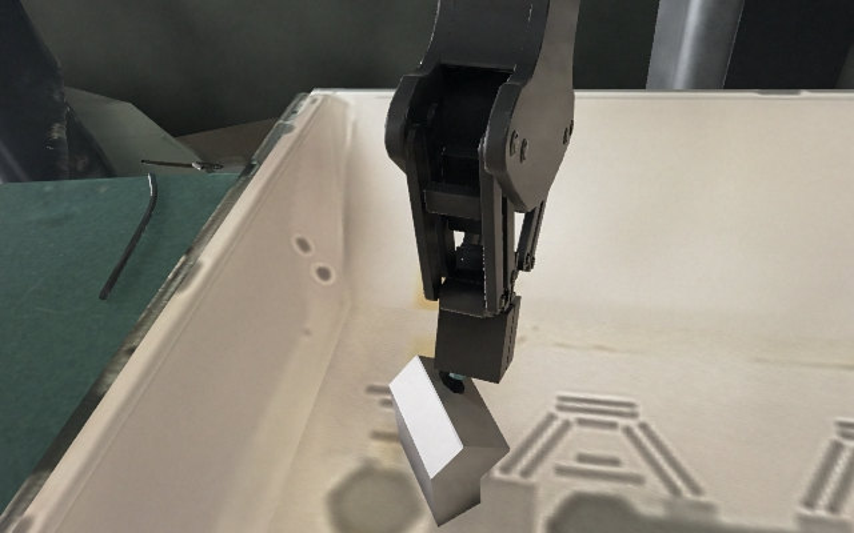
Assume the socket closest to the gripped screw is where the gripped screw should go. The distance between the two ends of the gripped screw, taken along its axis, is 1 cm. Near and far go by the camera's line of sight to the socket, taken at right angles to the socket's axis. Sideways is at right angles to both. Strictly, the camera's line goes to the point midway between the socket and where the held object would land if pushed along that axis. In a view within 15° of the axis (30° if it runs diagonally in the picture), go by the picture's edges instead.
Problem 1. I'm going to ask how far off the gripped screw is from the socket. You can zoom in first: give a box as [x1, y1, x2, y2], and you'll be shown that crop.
[380, 300, 520, 440]
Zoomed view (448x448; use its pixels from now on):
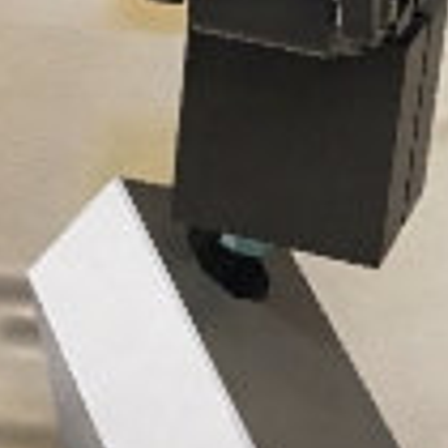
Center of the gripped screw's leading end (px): (245, 247)
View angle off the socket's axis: 61.3°
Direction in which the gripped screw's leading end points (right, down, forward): [-0.19, 0.95, 0.24]
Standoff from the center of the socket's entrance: 2.2 mm
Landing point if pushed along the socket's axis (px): (230, 263)

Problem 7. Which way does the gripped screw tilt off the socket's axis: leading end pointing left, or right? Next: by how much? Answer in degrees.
Right, 28.4°

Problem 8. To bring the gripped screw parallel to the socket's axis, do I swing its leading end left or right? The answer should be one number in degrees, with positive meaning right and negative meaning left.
-28.4
